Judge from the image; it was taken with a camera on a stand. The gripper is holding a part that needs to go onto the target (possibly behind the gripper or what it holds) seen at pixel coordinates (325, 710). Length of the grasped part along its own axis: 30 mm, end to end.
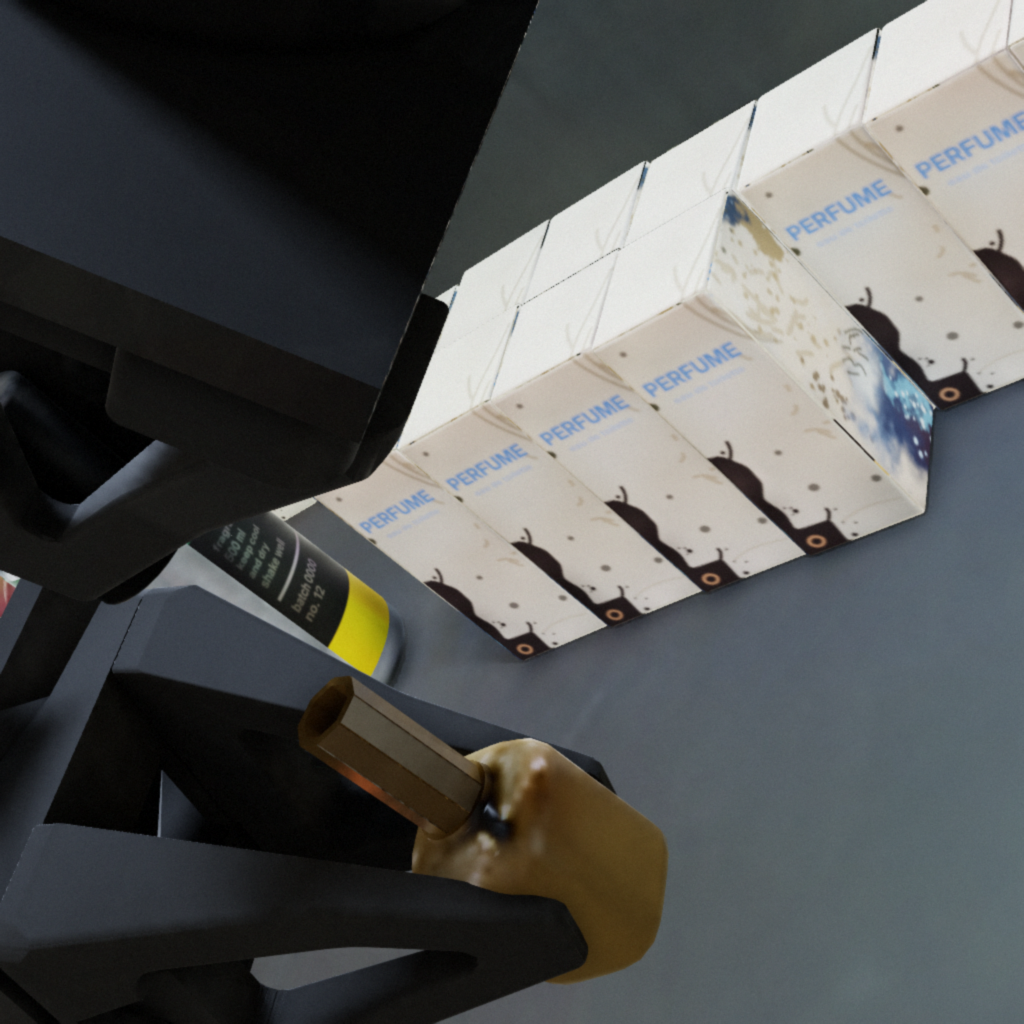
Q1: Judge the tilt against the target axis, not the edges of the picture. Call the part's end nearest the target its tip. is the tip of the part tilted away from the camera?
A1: yes

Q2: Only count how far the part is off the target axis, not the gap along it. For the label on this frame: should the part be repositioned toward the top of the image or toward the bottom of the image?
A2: Bottom

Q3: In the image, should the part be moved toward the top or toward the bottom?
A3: Bottom

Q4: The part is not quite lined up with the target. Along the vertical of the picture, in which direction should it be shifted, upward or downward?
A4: Downward

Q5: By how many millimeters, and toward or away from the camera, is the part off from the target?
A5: 1.2 mm away from the camera.

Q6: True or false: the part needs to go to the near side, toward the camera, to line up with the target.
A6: True

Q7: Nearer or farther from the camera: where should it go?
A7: nearer

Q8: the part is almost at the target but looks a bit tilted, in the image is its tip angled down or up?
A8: its tip is angled down.
